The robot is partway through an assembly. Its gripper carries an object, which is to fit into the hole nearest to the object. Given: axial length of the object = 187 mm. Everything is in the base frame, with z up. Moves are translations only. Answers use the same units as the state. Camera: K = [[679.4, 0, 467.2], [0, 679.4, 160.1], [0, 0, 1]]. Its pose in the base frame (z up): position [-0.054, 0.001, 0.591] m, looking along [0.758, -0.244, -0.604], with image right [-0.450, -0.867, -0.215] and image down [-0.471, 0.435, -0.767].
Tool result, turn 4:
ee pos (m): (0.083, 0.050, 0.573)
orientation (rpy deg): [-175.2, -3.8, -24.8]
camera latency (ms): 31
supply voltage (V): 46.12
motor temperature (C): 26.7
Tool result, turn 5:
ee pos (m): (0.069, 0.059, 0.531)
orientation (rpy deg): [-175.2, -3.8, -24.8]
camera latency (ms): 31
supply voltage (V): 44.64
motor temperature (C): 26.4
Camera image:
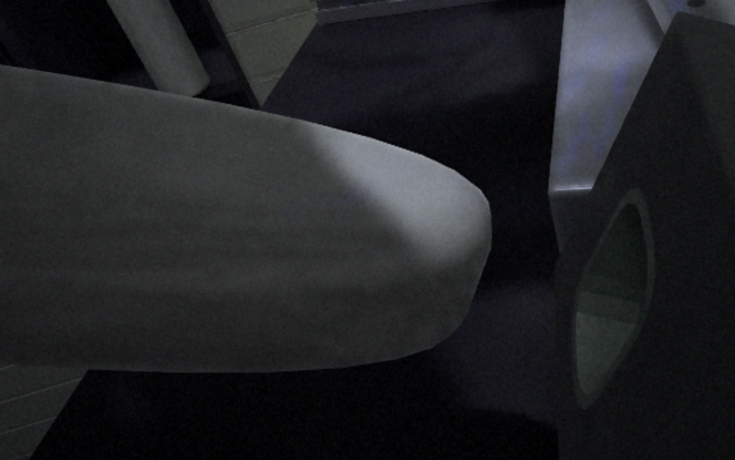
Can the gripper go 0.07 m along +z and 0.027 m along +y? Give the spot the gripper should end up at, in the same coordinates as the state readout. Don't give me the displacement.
(0.069, 0.086, 0.601)

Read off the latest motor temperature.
26.4 C
